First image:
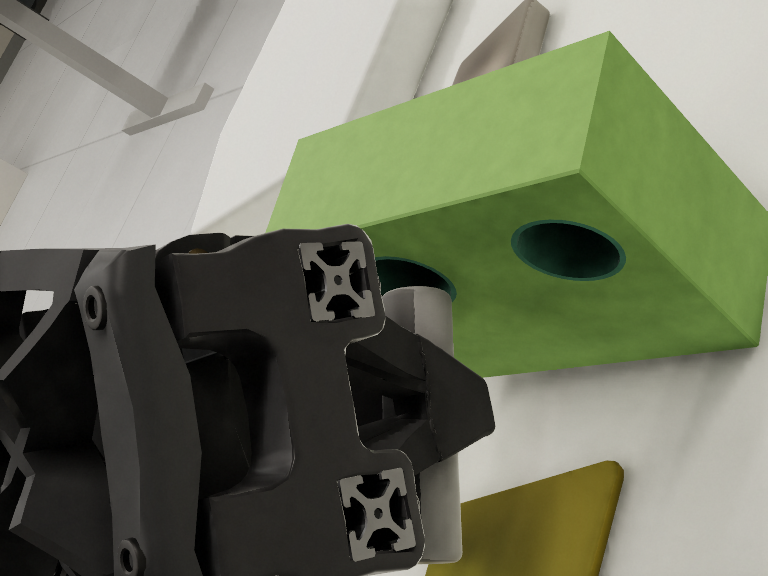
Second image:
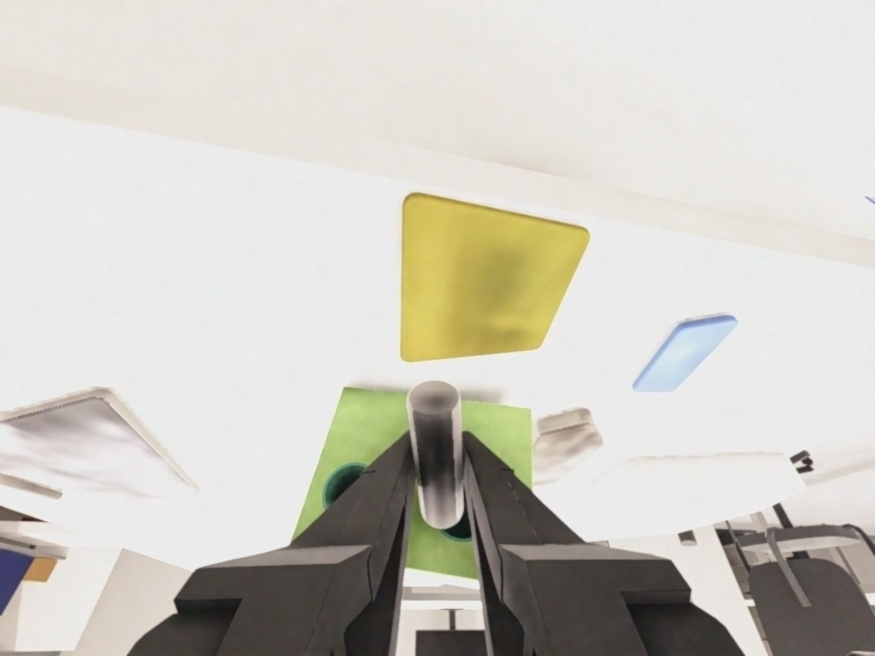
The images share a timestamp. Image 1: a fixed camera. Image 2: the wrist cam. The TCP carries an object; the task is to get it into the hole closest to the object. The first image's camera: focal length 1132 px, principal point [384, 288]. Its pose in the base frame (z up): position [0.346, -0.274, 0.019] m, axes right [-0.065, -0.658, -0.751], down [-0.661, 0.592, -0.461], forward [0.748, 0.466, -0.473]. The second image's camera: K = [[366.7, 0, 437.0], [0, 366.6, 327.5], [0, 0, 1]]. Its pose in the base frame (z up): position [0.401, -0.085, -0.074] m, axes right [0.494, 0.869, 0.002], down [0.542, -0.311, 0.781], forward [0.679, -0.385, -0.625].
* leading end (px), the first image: [415, 293]
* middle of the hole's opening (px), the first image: [406, 283]
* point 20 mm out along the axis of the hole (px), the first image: [384, 359]
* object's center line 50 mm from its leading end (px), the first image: [422, 520]
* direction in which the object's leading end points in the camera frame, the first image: [-0.02, -0.96, 0.28]
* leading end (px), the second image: [442, 510]
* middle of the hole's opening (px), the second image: [461, 507]
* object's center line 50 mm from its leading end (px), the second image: [435, 416]
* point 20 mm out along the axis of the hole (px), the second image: [463, 494]
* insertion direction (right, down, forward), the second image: [0.03, 0.62, 0.78]
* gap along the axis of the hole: 0.0056 m
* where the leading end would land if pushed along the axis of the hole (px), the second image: [442, 513]
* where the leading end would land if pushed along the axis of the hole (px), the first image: [421, 272]
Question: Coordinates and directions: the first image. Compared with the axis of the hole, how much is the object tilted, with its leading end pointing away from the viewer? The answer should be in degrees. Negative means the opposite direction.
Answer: -9
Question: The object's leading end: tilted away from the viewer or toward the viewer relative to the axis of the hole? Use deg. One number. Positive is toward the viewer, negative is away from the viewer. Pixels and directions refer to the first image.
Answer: 9
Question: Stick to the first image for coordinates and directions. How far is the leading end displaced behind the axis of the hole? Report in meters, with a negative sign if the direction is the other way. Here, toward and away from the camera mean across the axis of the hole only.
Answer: -0.0075
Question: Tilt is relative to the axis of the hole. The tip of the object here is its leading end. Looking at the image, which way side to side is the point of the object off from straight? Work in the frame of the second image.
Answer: Right
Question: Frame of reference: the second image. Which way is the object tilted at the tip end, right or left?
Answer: Right
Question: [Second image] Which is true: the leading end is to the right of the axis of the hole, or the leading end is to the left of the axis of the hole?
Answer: left
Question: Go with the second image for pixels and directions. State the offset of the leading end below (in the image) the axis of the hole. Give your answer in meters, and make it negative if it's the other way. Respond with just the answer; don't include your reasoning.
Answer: 0.0019
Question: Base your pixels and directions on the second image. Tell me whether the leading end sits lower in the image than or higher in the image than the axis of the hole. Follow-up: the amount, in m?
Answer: lower, 0.0019 m
